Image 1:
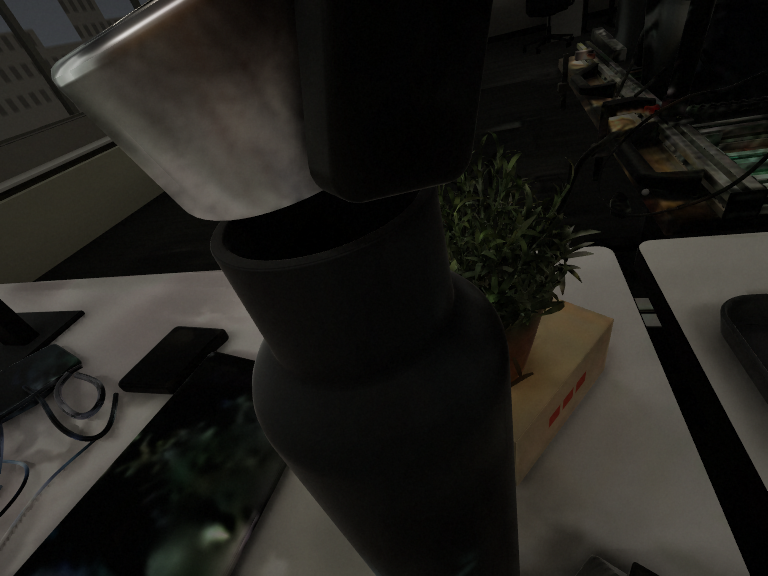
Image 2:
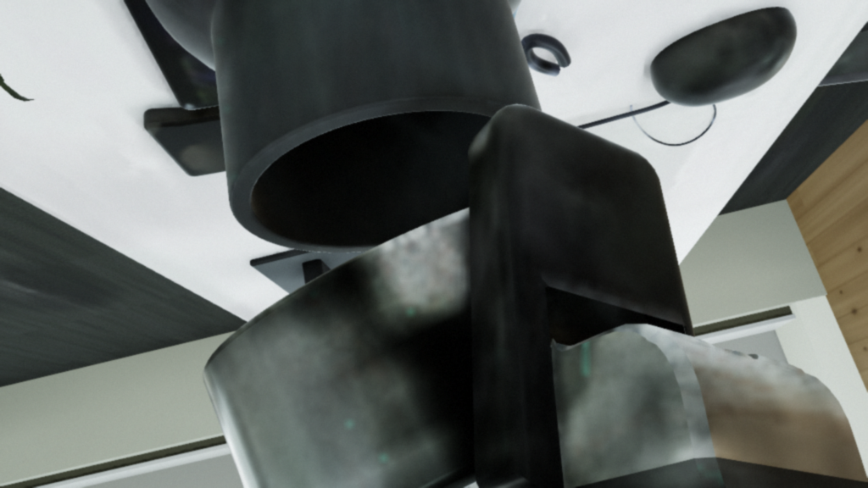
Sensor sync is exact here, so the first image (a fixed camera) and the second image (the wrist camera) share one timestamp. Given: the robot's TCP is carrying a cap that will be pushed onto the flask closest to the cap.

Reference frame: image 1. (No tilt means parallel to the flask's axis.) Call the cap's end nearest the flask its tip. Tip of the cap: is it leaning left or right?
Right.
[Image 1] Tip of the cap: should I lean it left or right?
Left.
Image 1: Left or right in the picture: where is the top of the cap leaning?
Left
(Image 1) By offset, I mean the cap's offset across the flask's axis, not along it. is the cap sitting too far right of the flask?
yes
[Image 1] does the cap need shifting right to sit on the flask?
no
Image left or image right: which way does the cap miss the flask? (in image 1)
Image right
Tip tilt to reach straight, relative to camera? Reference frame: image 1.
9° toward the camera.
